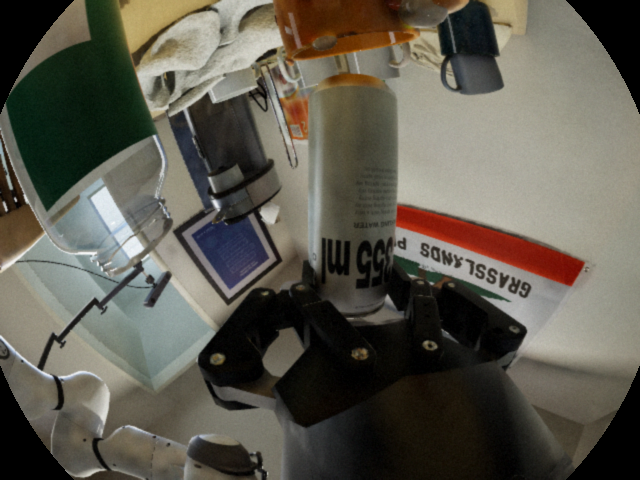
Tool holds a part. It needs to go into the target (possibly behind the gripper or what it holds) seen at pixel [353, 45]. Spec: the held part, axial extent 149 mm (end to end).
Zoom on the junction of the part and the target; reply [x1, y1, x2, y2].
[150, 0, 530, 380]
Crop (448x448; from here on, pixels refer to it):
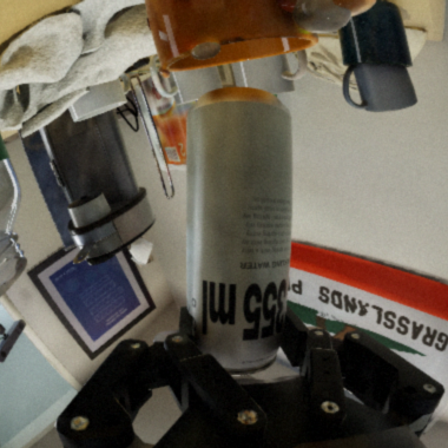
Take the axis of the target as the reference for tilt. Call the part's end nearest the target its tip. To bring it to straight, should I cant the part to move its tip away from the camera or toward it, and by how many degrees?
Tip toward the camera, 25°
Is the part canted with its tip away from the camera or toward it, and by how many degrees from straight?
Tip away from the camera, 25°
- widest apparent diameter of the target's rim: 145 px
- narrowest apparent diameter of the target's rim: 20 px
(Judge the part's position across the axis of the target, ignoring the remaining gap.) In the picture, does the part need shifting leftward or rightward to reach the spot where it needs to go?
It needs shifting rightward.
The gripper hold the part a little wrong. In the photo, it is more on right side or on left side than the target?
Left side
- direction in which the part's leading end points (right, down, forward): [0.00, -0.97, -0.25]
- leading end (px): (238, 102)
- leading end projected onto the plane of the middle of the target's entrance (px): (226, 55)
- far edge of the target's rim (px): (240, 60)
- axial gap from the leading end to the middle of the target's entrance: 28.7 mm
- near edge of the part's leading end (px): (237, 85)
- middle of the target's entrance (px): (240, 53)
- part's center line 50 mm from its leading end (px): (239, 186)
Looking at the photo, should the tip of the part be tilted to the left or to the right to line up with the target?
To the left.
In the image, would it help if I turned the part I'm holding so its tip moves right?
No
